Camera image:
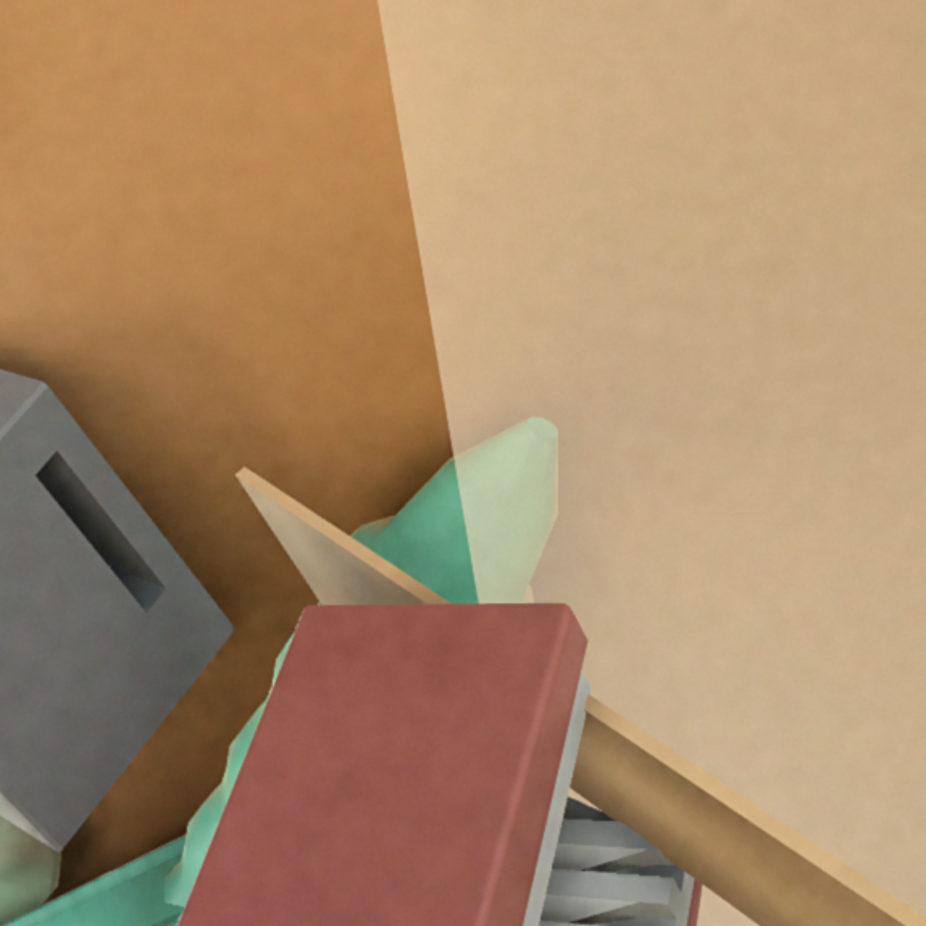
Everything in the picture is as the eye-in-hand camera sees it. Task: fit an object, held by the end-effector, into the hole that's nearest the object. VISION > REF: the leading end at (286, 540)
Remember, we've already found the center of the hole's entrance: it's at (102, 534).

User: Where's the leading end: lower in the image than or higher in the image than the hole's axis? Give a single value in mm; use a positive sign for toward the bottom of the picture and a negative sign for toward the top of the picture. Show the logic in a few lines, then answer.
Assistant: Leading end at (286, 540), hole at (102, 534)
Gap along the axis ≈ 22.7 mm
Pushed straight in, it lands at (121, 483)
Its miss has a component of 53.6 px toward the top of the picture
Scale that way ≈ 10.8 px/mm
Offset = 53.6 / 10.8 = 5.0 mm
Answer: -5.0
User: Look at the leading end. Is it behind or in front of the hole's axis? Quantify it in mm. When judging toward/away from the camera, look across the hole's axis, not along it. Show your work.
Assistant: Leading end at (286, 540), hole at (102, 534)
Gap along the axis ≈ 22.7 mm
Pushed straight in, it lands at (121, 483)
Its miss has a component of 0.3 px away from the viewer
Scale that way ≈ 8.28 px/mm
Offset = 0.3 / 8.28 = 0.0 mm
Answer: 0.0 mm
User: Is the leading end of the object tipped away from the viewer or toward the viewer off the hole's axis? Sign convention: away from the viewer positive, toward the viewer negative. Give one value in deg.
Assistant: +2
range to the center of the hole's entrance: 16.8 cm
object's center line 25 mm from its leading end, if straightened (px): (517, 621)
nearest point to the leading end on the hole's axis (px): (265, 597)
